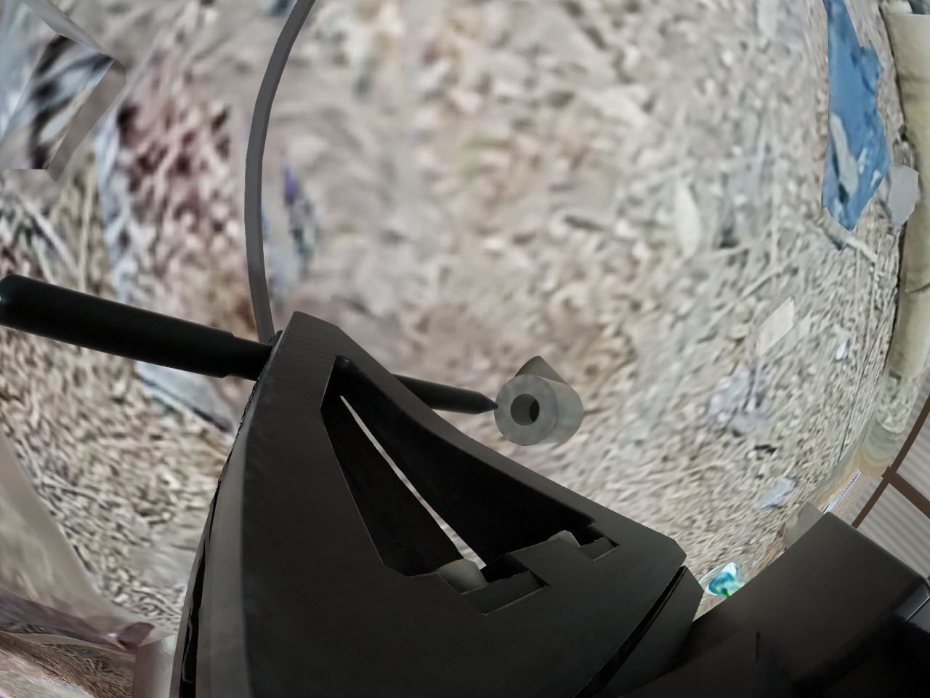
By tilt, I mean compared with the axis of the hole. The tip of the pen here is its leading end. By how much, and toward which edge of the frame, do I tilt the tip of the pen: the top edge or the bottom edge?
2° toward the top edge

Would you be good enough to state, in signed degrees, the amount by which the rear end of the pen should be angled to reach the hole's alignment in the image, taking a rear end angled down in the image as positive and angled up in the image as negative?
+2°

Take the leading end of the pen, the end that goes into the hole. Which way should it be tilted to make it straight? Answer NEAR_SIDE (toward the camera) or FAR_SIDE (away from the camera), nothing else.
FAR_SIDE

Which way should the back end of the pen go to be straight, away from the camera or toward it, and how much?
Toward the camera, 5 degrees.

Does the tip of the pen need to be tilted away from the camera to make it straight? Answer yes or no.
yes
